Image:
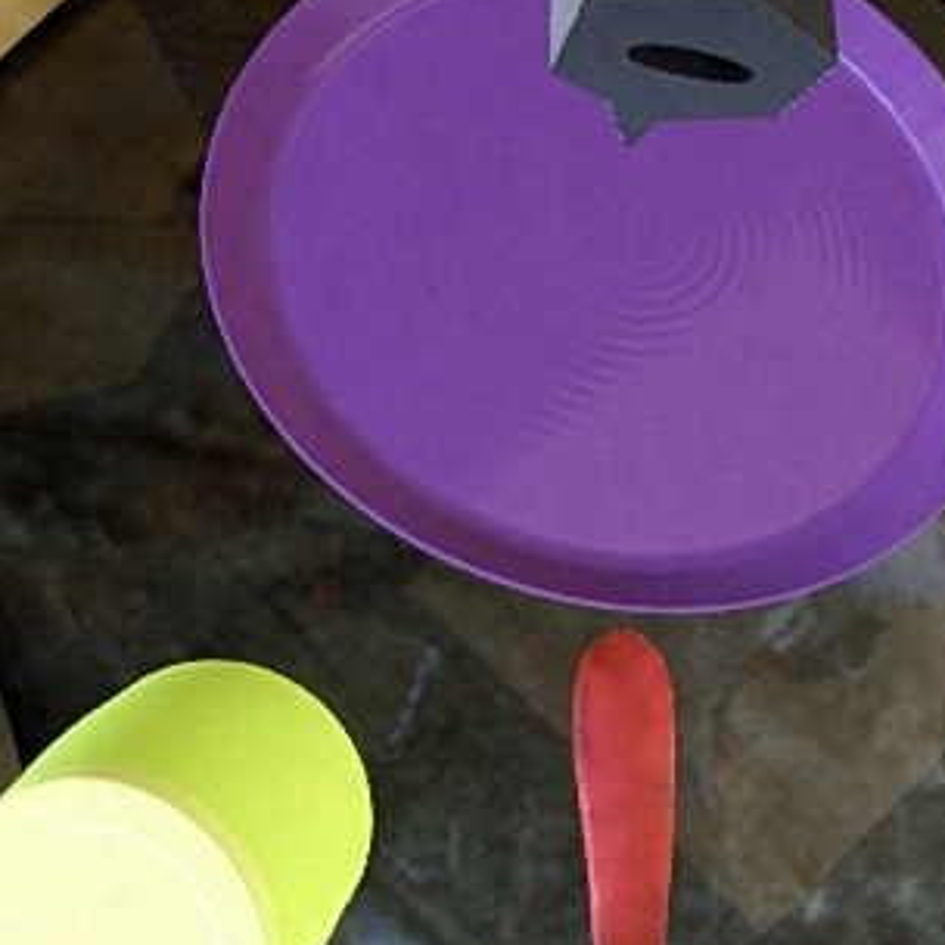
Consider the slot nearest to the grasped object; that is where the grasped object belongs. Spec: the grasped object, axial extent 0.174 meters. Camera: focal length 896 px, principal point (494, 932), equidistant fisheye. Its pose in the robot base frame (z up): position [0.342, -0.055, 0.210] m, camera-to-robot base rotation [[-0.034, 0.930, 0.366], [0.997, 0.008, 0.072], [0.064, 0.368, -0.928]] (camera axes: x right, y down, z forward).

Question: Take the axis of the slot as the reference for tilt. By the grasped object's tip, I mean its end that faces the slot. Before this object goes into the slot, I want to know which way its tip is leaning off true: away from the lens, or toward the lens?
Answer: Away from the lens
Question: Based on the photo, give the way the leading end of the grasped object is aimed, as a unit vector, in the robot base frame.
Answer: [-0.98, -0.02, -0.18]
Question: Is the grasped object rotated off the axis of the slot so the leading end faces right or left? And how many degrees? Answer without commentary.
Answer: Left, 4°
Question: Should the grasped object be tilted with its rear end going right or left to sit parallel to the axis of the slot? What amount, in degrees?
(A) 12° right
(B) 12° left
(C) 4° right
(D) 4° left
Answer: D
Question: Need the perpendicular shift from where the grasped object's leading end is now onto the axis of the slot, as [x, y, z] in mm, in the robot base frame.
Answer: [0.0, 9.7, 2.4]
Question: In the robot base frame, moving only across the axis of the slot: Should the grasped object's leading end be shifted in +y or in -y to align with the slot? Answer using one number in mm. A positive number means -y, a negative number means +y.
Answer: -9.7
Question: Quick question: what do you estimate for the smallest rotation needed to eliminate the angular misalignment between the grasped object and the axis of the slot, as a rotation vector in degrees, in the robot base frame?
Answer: [0, 11, -1]
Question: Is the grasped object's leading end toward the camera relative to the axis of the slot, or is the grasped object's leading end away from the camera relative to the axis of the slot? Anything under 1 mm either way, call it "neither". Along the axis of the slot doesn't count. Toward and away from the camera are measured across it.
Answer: neither
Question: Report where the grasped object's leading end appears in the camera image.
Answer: (623, 629)
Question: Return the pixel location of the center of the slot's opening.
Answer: (691, 63)
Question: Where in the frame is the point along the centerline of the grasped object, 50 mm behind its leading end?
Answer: (620, 904)
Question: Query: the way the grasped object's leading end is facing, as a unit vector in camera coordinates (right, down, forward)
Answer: [0.00, -0.98, -0.19]
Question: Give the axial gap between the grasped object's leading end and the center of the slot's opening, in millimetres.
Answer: 117.8 mm
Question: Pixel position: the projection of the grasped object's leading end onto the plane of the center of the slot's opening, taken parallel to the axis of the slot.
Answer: (638, 61)
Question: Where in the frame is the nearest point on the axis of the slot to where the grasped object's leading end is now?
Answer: (678, 633)
